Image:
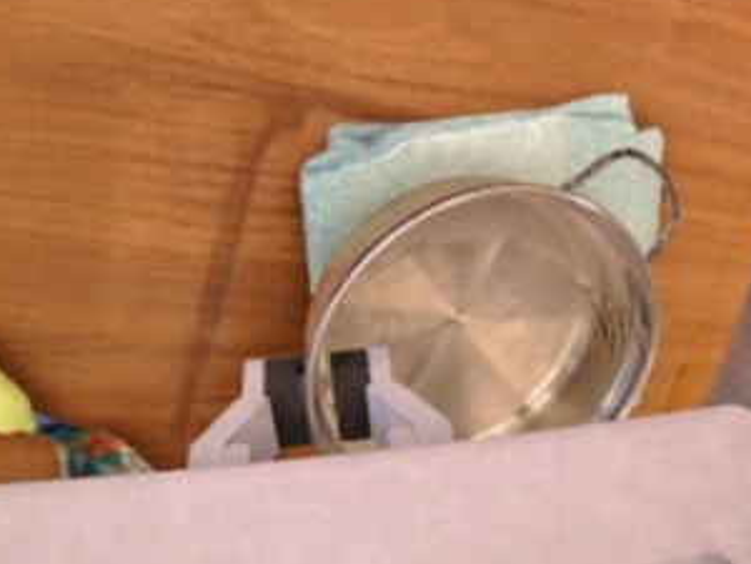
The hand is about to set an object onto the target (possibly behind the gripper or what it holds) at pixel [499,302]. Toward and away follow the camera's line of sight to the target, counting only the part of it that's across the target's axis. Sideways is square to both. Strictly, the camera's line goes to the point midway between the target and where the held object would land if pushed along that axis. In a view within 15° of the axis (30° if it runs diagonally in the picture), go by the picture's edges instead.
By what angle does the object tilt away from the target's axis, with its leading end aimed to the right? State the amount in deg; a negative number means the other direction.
1.1

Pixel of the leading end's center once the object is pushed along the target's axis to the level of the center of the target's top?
[448, 312]

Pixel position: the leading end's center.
[455, 320]

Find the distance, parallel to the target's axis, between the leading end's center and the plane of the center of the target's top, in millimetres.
5 mm

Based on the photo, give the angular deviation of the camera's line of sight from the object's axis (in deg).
33.5°

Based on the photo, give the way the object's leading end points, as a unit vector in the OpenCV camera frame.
[-0.25, -0.46, 0.85]

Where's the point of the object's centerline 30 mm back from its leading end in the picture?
[494, 370]

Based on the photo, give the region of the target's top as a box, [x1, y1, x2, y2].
[306, 117, 667, 481]

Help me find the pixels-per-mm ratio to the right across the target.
3.3

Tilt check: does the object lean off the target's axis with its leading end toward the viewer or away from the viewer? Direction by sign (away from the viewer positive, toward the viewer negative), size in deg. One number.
-0.9

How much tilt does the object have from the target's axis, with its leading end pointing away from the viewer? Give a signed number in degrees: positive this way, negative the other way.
-0.9
